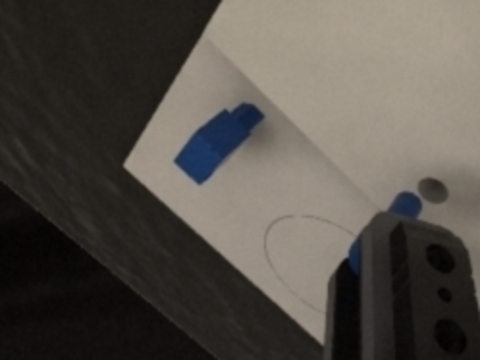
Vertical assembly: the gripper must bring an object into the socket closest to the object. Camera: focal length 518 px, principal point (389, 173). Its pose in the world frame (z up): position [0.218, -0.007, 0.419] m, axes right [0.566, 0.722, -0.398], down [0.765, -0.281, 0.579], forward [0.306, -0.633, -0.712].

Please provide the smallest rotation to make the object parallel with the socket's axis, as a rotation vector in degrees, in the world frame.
[9, 6, 0]

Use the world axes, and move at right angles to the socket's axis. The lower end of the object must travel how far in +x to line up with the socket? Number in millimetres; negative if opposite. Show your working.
Move right ≈ 3.9 mm, along [0.85, 0.53, 0.00]
Move away from the camera ≈ 0.5 mm, along [0.53, -0.85, 0.00]
x: 3.9 × 0.85 + 0.5 × 0.53 = 3.6 mm
So: 3.6

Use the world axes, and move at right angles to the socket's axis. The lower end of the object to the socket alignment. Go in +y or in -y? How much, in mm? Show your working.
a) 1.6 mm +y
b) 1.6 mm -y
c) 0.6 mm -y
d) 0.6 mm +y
Move right ≈ 3.9 mm, along [0.85, 0.53, 0.00]
Move away from the camera ≈ 0.5 mm, along [0.53, -0.85, 0.00]
y: 3.9 × 0.53 + 0.5 × -0.85 = 1.6 mm
So: a

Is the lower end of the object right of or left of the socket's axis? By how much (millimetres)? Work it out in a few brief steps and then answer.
Leading end at (408, 203), socket at (432, 191)
Gap along the axis ≈ 9.1 mm
Pushed straight in, it lands at (420, 183)
Its miss has a component of 14.2 px left
Scale that way ≈ 3.61 px/mm
Offset = 14.2 / 3.61 = 3.9 mm
So: 3.9 mm left

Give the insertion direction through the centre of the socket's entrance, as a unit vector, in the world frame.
[0.00, 0.00, -1.00]

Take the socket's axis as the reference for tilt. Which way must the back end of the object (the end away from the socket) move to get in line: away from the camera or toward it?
Away from the camera

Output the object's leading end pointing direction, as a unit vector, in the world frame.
[0.10, -0.16, -0.98]
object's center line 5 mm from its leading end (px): (402, 213)
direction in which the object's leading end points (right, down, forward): [0.33, -0.45, 0.83]
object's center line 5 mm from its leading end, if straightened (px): (401, 215)
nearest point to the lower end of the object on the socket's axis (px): (420, 211)
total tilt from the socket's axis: 11 deg
